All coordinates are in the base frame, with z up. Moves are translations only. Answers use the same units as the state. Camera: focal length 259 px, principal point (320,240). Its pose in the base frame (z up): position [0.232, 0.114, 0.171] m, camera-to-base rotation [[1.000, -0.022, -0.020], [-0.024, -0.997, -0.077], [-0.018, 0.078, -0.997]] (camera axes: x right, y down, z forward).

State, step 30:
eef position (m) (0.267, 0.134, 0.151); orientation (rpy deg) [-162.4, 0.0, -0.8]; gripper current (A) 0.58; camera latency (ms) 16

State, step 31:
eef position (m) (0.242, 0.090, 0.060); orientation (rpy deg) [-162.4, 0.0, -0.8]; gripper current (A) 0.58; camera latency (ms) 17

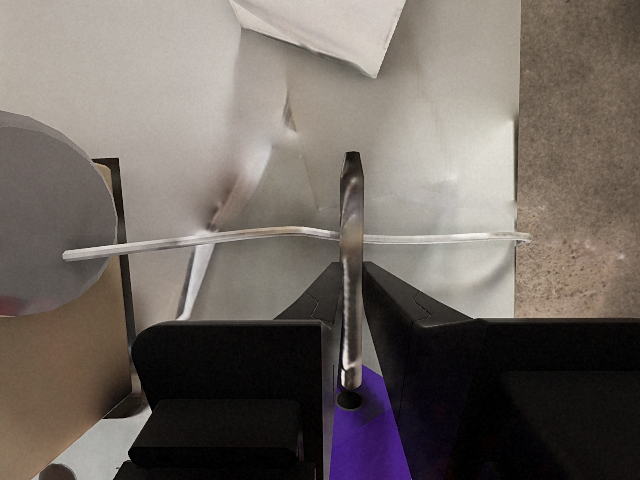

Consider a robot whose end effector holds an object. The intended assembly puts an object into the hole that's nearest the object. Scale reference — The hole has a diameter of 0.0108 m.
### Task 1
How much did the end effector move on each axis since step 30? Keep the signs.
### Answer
(-0.025, -0.044, -0.091)
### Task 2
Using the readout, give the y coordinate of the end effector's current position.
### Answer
0.090
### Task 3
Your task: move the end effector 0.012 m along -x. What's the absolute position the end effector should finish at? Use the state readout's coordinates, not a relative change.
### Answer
(0.230, 0.090, 0.060)
